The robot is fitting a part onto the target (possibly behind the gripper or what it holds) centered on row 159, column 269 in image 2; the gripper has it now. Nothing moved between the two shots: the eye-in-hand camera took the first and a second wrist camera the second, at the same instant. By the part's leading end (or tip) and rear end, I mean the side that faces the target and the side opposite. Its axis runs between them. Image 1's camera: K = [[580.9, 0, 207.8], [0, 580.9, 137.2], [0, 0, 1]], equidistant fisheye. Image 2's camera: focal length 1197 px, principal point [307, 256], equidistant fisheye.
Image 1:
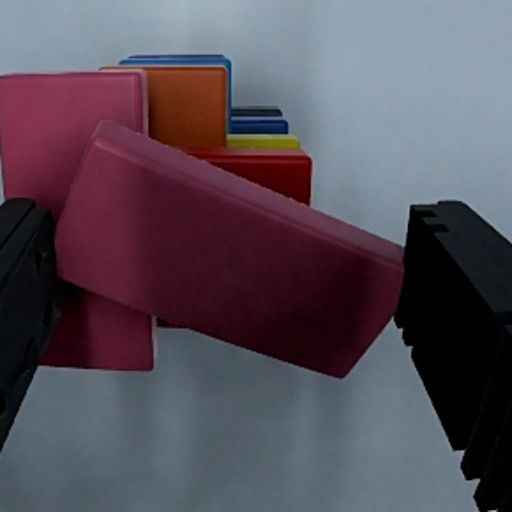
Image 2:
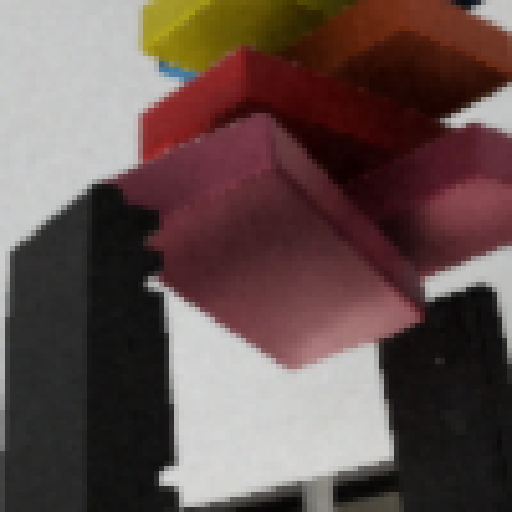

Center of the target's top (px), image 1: [230, 223]
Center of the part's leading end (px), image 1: [233, 249]
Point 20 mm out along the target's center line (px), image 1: [233, 283]
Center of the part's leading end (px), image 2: [273, 232]
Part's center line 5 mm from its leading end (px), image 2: [280, 272]
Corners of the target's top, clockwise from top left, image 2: [133, 165], [245, 96], [405, 153], [288, 210]
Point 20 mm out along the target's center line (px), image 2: [277, 331]
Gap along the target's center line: 9.0 mm
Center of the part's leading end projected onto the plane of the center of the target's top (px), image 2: [269, 157]
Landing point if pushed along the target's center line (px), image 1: [232, 225]
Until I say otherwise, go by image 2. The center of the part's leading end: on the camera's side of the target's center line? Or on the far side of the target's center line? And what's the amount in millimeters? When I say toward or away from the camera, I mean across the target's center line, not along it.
Camera's side, 0.4 mm
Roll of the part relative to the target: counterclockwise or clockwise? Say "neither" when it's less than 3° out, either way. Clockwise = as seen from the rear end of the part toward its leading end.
Clockwise
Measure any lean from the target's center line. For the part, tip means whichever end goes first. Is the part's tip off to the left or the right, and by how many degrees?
The left, 7.1°
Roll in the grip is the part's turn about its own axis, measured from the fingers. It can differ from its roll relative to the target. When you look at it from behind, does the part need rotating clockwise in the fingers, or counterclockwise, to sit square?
counterclockwise
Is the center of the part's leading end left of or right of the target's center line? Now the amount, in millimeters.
0.0 mm
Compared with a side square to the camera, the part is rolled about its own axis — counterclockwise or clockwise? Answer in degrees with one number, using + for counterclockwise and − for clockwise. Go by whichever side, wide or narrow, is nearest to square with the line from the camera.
21.0
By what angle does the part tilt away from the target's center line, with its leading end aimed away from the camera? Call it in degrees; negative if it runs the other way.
8.5
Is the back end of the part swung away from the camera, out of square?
No
